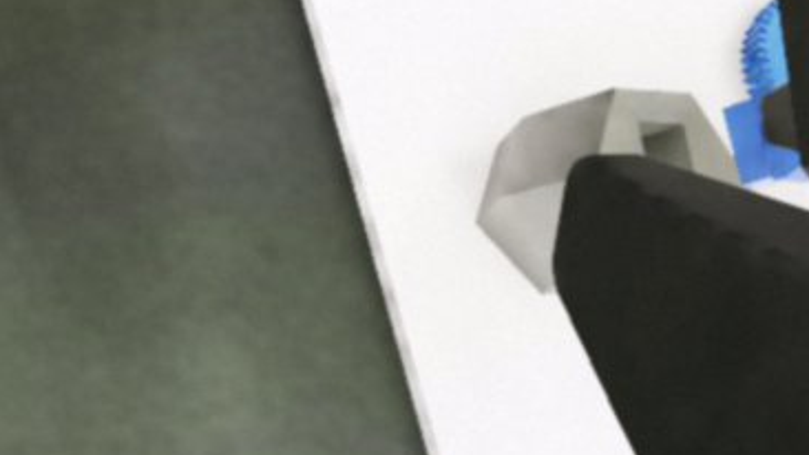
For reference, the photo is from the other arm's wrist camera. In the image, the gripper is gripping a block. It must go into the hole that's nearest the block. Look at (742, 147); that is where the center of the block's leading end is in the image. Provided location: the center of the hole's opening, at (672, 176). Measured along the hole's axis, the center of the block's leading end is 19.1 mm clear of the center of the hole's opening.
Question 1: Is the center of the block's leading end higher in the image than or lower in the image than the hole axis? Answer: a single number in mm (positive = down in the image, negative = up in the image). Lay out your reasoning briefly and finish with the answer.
Leading end at (742, 147), hole at (672, 176)
Gap along the axis ≈ 19.1 mm
Pushed straight in, it lands at (672, 165)
Its miss has a component of 10.3 px up in the image
Scale that way ≈ 4.25 px/mm
Offset = 10.3 / 4.25 = 2.4 mm
Answer: -2.4
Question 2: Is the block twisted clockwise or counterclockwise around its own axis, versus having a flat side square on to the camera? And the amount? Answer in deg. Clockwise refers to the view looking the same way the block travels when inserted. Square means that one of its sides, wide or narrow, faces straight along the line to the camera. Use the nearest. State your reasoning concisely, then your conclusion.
Across its leading end, its midline runs from (732, 109) to (752, 186)
Square to the camera, that would run from (723, 110) to (760, 185)
So it's rolled about 17° clockwise
Answer: clockwise, 17°
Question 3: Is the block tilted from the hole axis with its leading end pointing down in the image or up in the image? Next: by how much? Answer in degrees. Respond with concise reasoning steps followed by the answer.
Leading end at (742, 147)
10 mm back along its center line: (780, 135)
If it were straight, that would be at (781, 137)
The difference has a component of 2.6 px up in the image
At about 4.57 px/mm, that's 2.6 / 4.57 = 0.6 mm
Its back end leans asin(0.6 / 10) = 3° that way, so its leading end points down in the image
Answer: down, 3°
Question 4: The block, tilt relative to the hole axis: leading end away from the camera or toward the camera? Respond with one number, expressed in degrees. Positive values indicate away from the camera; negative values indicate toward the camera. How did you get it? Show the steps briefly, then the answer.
If it were straight, the block would be seen about 53° from end-on
It's seen about 54° from end-on
Its back end leans 54 - 53 = 1° away from the camera, so its leading end points toward the camera
Answer: -1
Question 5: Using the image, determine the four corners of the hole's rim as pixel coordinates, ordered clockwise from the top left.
(637, 120), (683, 123), (708, 231), (660, 230)
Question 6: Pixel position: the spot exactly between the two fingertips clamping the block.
(784, 127)
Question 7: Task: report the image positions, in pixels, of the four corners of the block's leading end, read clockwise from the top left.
(721, 108), (742, 110), (763, 187), (742, 185)
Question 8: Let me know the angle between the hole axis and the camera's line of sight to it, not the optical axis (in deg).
51°
